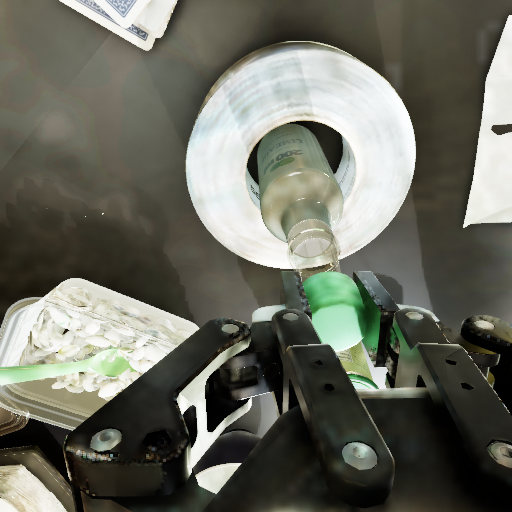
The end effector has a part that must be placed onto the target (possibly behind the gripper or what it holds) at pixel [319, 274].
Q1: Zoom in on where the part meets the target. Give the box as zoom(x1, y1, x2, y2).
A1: zoom(260, 220, 400, 360)
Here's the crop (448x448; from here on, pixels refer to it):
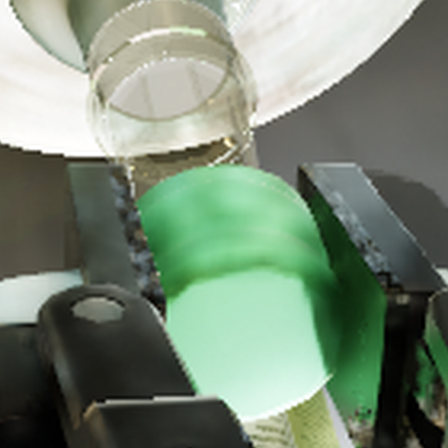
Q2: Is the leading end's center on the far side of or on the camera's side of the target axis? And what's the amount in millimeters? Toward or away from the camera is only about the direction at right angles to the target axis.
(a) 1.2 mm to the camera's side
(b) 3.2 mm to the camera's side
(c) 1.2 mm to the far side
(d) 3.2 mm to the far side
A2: b
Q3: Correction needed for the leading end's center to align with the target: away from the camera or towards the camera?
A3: away
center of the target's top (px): x=189, y=175
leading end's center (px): x=213, y=246
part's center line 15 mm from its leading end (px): x=235, y=326
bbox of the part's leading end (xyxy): [113, 163, 314, 323]
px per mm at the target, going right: 7.3
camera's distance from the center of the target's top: 18.7 cm
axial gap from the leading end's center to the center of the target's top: 19.9 mm
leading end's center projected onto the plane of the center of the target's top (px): x=190, y=156
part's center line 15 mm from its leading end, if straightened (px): x=234, y=328
